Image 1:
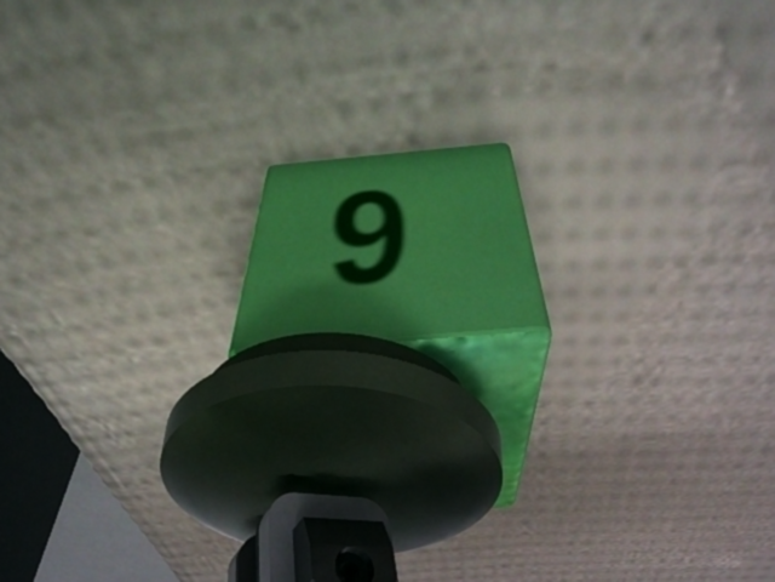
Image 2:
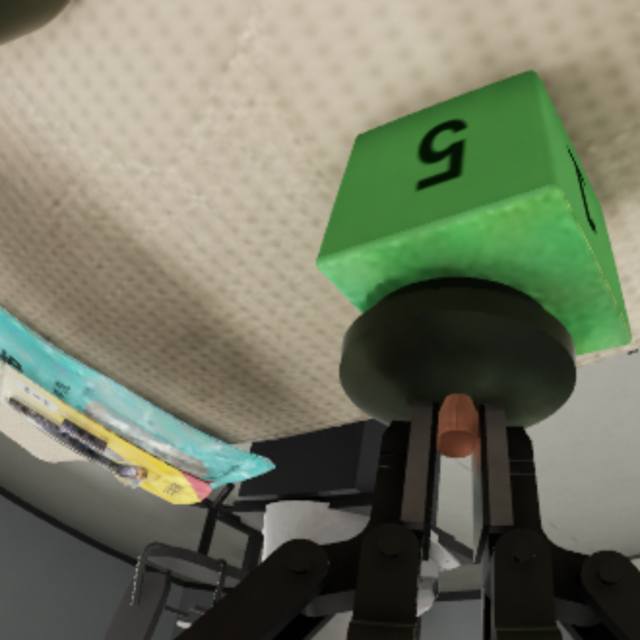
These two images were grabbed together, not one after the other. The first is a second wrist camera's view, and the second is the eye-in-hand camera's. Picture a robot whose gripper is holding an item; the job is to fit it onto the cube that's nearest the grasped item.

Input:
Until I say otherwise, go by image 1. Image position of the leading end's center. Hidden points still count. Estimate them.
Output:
(337, 420)
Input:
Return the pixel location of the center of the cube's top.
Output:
(382, 443)
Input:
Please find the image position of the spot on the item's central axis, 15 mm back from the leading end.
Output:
(332, 486)
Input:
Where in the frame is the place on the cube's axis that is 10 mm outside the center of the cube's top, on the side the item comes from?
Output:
(381, 484)
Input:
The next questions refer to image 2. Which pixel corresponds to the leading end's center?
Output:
(458, 343)
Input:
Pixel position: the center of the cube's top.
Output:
(485, 310)
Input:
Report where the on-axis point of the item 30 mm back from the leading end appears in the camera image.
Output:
(455, 434)
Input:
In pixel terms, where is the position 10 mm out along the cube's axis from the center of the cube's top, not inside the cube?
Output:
(485, 339)
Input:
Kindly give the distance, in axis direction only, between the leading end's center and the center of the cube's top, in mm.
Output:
1.9 mm
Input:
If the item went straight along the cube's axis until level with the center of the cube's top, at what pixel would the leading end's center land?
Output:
(458, 338)
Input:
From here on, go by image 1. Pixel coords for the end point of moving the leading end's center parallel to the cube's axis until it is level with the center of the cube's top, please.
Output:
(337, 413)
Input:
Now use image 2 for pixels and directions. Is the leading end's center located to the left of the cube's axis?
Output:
Yes
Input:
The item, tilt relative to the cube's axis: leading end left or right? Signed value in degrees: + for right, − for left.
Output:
-0.9
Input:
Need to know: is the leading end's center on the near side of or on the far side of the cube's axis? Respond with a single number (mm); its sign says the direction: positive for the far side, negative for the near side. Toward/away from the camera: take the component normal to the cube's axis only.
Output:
+12.9
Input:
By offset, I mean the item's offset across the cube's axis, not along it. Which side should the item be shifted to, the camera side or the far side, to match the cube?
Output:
The camera side, 12.9 mm.
